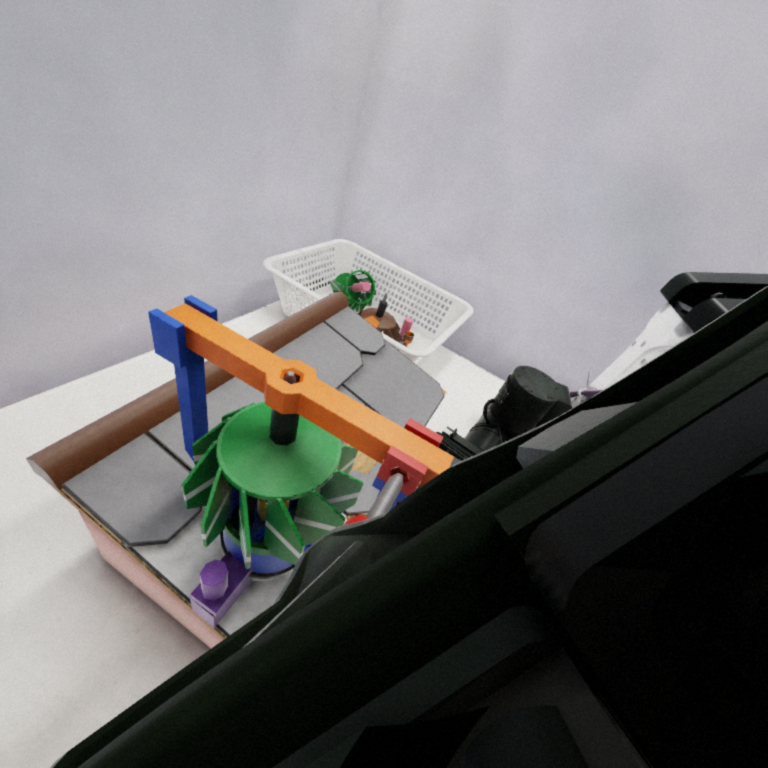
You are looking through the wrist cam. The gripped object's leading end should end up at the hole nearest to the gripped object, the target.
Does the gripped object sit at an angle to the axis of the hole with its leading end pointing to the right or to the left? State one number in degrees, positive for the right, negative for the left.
0
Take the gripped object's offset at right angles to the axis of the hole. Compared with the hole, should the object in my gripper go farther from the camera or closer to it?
It should go farther from the camera.
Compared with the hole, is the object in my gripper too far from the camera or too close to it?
It's too close to the camera.
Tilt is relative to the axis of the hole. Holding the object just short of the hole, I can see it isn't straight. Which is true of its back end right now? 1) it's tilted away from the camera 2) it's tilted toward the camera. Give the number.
2
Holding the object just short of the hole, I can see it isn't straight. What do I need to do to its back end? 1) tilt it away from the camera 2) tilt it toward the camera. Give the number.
1
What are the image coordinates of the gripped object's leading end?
(399, 476)
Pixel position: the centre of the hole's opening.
(399, 475)
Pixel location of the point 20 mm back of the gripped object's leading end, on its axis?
(380, 509)
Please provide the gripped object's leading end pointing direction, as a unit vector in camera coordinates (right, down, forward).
[0.36, -0.36, 0.86]
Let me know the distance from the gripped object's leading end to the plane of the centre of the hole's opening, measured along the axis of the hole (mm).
8 mm
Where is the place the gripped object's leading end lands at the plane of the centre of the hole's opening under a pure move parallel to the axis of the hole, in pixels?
(406, 463)
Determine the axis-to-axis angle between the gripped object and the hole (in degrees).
11°
